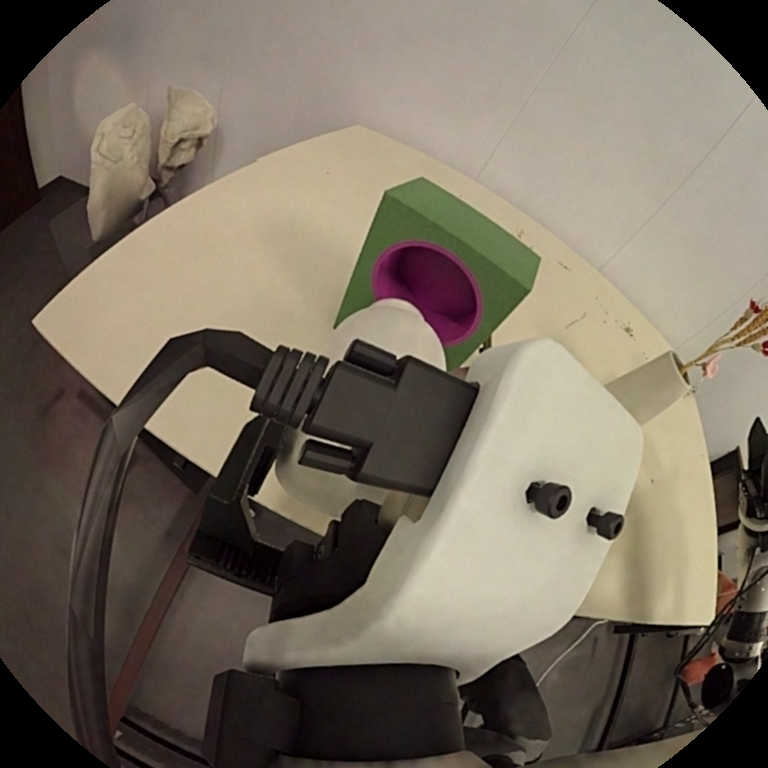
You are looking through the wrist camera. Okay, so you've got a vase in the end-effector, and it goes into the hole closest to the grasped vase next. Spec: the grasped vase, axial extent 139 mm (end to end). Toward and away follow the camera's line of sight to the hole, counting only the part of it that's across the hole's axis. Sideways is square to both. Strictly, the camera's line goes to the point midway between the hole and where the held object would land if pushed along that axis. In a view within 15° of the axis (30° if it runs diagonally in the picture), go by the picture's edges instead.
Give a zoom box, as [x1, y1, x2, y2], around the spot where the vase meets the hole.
[180, 180, 530, 530]
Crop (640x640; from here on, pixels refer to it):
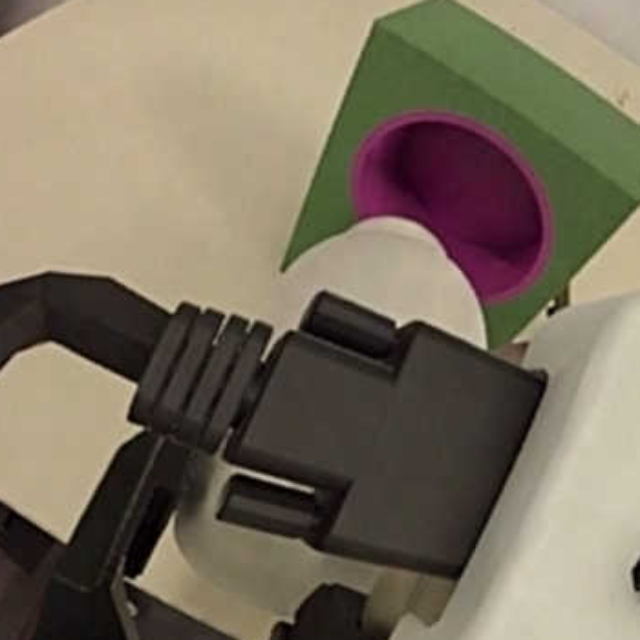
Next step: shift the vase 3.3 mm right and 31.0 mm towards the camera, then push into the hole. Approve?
Not yet. Tilt the vase's back end 16.0 degrees left and 12.7 degrees away from the camera, pivoting on its leading end. Then make that move, and slide it straight in.
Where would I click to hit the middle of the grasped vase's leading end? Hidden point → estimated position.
[391, 264]
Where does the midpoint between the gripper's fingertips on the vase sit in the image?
[344, 468]
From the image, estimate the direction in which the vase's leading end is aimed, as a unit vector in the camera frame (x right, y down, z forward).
[0.16, -0.70, 0.69]
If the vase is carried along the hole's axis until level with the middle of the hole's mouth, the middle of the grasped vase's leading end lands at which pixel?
[401, 253]
